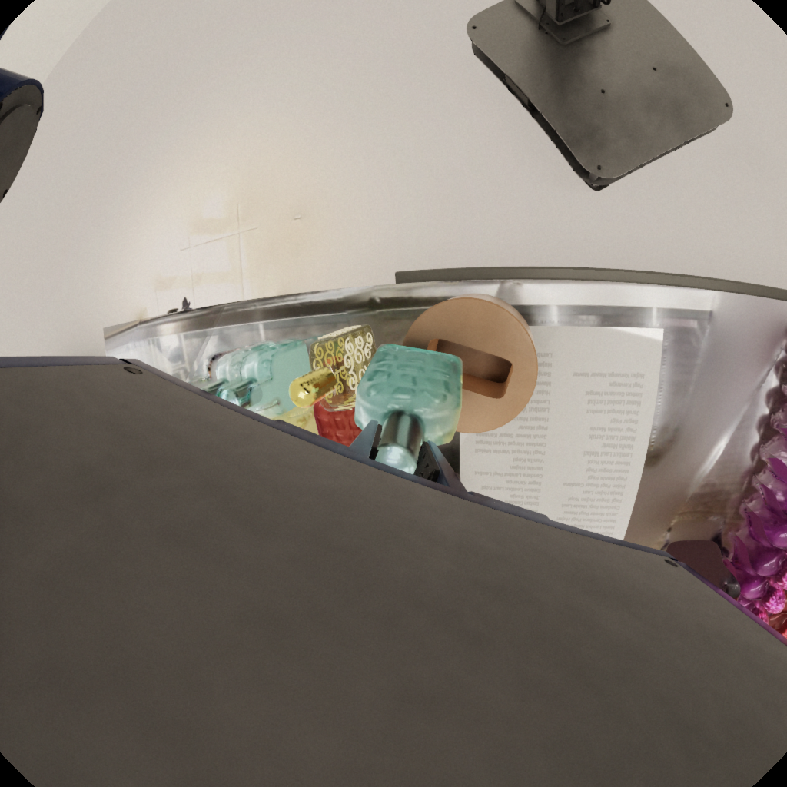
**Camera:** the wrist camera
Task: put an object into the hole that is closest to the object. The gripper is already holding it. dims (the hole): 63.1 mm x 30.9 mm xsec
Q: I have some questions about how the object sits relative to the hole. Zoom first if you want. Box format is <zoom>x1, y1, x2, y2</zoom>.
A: <zoom>260, 240, 560, 540</zoom>
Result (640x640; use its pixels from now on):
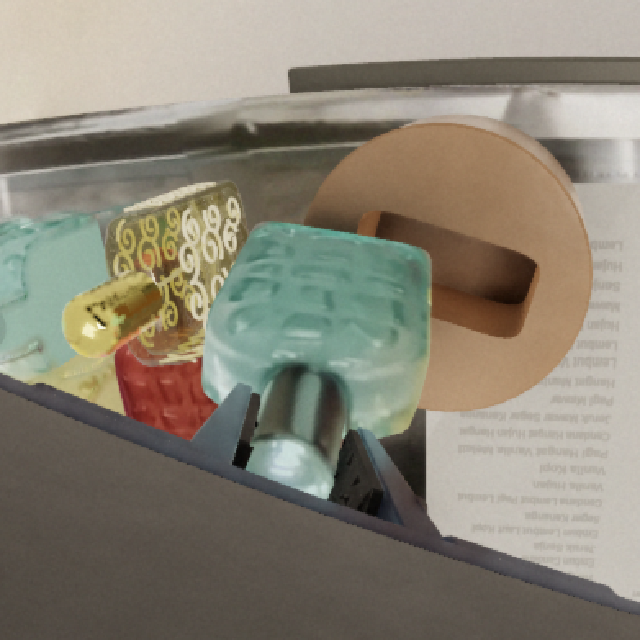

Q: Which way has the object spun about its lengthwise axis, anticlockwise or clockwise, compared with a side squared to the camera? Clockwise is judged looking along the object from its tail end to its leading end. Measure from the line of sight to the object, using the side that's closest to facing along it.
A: anticlockwise

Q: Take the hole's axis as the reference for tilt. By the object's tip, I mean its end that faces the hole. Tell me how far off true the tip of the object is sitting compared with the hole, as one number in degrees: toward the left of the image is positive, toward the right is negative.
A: 9.1°

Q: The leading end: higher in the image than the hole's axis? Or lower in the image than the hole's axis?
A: higher

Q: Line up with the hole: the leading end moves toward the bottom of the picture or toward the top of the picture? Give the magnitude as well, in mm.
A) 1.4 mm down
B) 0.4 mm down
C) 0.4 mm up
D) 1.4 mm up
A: A

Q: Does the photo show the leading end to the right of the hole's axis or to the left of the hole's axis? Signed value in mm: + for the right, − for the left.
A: -33.3

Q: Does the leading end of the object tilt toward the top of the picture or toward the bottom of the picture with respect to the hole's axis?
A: up

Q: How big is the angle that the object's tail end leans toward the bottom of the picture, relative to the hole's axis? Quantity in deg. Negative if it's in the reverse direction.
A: 10.0

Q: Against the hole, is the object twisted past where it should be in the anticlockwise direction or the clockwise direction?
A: anticlockwise

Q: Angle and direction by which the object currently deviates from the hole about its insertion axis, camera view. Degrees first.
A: 3.7° counterclockwise
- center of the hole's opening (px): [441, 274]
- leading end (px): [338, 268]
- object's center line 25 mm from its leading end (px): [329, 303]
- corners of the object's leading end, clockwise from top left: [254, 215], [434, 247], [418, 319], [247, 288]
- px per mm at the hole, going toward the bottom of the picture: 2.9
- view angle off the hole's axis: 16.9°
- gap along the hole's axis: 9.6 mm
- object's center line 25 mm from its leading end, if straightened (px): [316, 288]
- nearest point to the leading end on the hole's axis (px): [437, 282]
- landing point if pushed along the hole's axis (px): [345, 261]
